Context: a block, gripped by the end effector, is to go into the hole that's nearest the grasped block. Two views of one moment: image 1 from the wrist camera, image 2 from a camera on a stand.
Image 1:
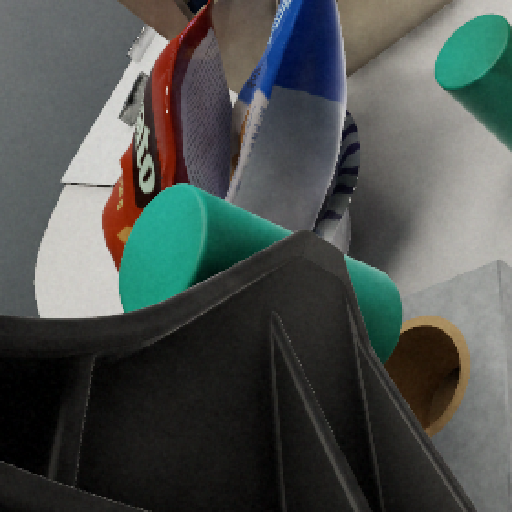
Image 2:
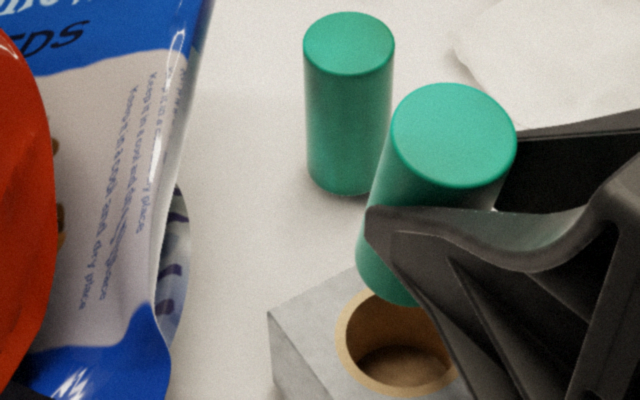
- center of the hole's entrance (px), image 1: (410, 380)
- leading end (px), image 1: (356, 324)
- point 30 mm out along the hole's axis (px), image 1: (334, 344)
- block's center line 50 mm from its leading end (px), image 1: (196, 268)
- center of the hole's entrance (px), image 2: (403, 336)
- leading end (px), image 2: (408, 259)
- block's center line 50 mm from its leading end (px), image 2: (445, 156)
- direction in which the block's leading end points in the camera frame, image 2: [-0.11, 0.52, 0.85]
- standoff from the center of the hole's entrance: 27.2 mm
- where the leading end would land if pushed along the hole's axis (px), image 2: (404, 315)
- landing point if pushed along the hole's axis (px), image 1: (423, 358)
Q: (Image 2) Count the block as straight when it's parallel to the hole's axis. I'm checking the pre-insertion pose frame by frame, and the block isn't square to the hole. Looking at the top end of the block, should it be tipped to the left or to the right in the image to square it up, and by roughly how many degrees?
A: To the left, about 8.1°
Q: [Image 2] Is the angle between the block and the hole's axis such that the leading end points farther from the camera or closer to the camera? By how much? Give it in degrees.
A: farther, 6.7 deg
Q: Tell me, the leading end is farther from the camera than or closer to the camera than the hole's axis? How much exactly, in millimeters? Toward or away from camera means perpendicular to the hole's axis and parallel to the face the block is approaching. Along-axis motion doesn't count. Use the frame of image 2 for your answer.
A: farther, 7.2 mm
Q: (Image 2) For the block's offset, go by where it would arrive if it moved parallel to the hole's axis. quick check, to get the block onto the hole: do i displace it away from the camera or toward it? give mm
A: toward the camera, 7.2 mm
